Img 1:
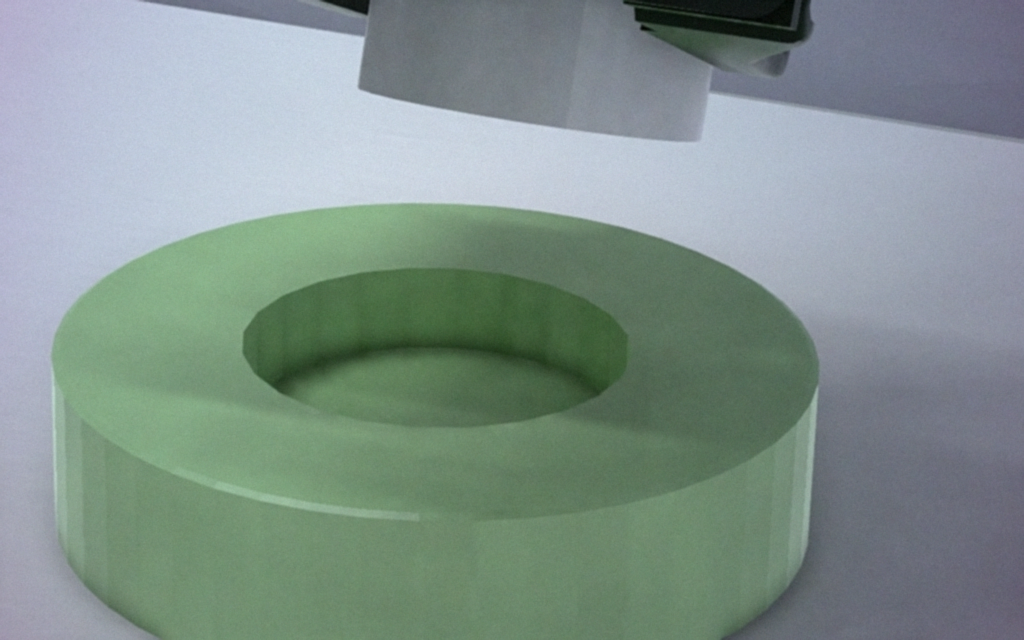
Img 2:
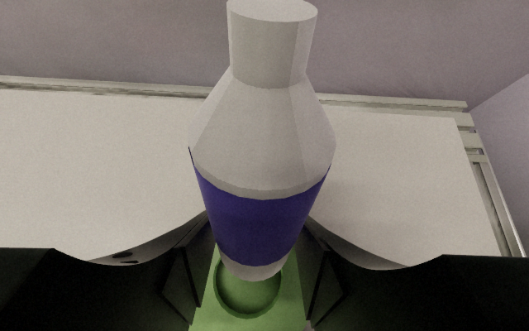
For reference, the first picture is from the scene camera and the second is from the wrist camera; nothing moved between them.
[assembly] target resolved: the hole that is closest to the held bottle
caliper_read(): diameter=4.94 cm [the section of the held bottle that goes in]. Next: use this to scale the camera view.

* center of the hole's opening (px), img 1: [436, 344]
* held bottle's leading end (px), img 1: [528, 113]
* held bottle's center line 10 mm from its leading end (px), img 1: [539, 44]
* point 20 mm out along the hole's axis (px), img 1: [439, 212]
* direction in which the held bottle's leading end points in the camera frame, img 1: [-0.15, 0.98, 0.11]
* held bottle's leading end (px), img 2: [254, 242]
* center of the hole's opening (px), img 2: [248, 277]
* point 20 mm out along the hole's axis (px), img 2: [247, 280]
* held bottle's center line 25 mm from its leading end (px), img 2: [255, 227]
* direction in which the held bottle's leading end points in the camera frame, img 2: [-0.06, 0.64, 0.77]
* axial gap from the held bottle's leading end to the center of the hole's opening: 2.66 cm
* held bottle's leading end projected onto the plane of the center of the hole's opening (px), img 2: [254, 243]
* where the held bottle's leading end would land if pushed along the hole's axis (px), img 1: [523, 284]
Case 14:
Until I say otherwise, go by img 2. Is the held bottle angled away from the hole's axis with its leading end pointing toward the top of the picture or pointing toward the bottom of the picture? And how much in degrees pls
18.7 deg down
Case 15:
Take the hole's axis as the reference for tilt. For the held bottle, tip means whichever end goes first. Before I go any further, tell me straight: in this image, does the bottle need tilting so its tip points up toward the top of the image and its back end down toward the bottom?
Yes
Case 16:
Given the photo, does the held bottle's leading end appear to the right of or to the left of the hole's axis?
right
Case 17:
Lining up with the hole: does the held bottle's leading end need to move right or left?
left
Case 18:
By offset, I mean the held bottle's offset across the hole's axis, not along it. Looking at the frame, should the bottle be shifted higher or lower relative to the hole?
Lower
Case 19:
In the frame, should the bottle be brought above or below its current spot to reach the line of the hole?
Below
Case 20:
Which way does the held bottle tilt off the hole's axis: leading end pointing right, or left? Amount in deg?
1.2 deg left
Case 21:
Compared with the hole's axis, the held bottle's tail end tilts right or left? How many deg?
1.2 deg right
